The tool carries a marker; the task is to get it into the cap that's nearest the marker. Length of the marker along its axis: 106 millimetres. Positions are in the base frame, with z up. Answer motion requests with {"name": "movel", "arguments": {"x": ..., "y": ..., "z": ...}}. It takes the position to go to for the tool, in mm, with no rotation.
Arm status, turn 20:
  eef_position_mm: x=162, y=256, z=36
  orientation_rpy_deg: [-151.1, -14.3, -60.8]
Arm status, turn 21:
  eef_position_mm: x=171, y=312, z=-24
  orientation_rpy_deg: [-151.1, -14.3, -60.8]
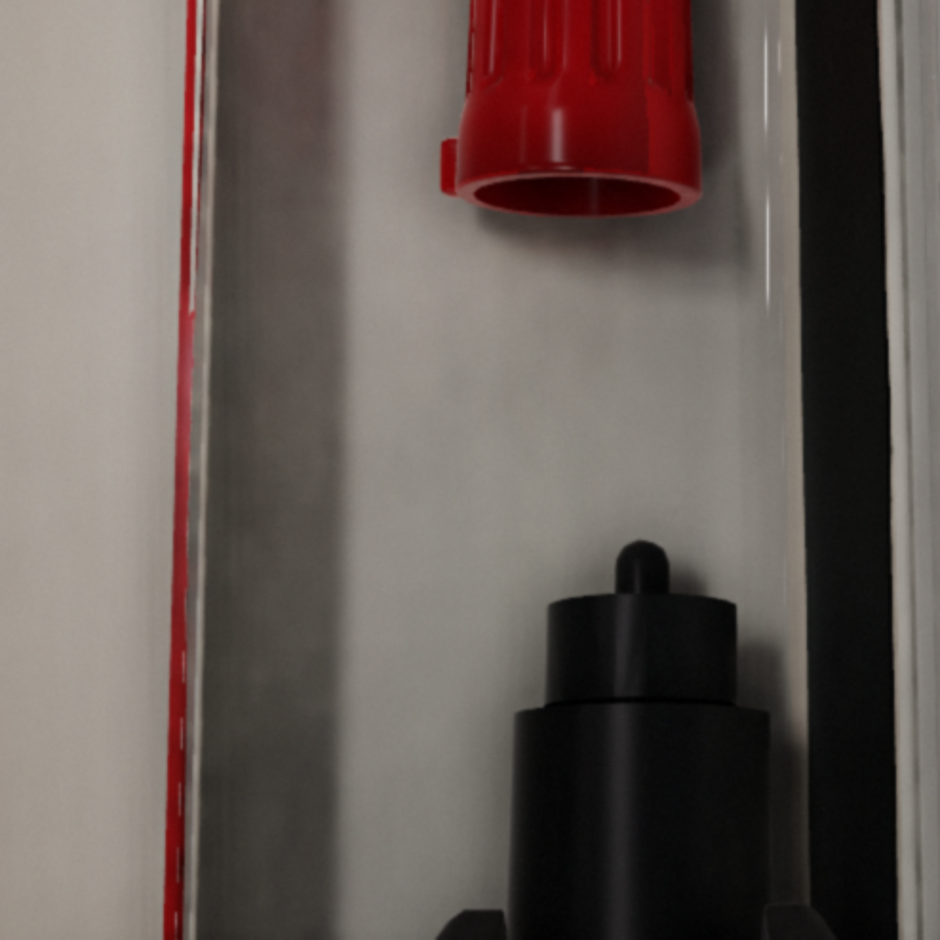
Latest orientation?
[-151.1, -14.3, -60.8]
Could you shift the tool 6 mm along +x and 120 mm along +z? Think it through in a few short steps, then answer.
Now at x=171, y=312, z=-24
Move by x=6, y=0, z=120
x: 171 + 6 = 177
y: 312 + 0 = 312
z: -24 + 120 = 96
=> {"name": "movel", "arguments": {"x": 177, "y": 312, "z": 96}}
